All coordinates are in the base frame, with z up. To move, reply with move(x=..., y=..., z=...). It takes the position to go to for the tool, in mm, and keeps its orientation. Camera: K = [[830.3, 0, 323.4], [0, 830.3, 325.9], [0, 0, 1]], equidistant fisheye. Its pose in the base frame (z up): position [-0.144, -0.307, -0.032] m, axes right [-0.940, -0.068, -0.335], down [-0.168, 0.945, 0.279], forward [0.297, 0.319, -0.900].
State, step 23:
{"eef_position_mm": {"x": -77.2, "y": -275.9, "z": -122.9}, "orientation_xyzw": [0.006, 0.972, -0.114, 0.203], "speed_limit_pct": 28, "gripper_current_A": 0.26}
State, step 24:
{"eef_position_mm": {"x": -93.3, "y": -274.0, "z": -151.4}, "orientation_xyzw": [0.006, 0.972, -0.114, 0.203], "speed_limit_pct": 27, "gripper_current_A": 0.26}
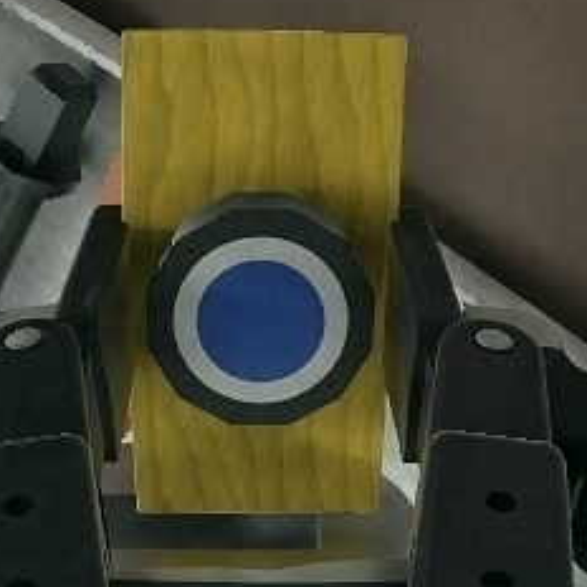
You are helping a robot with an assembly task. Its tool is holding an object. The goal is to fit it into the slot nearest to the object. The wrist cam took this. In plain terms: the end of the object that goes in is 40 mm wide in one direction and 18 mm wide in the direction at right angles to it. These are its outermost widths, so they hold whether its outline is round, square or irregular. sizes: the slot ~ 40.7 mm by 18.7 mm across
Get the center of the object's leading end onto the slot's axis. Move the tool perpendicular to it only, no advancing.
move(x=-85.1, y=-273.5, z=-146.5)
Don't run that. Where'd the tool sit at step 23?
{"x": -77.2, "y": -275.9, "z": -122.9}
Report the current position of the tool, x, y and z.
{"x": -93.3, "y": -274.0, "z": -151.4}
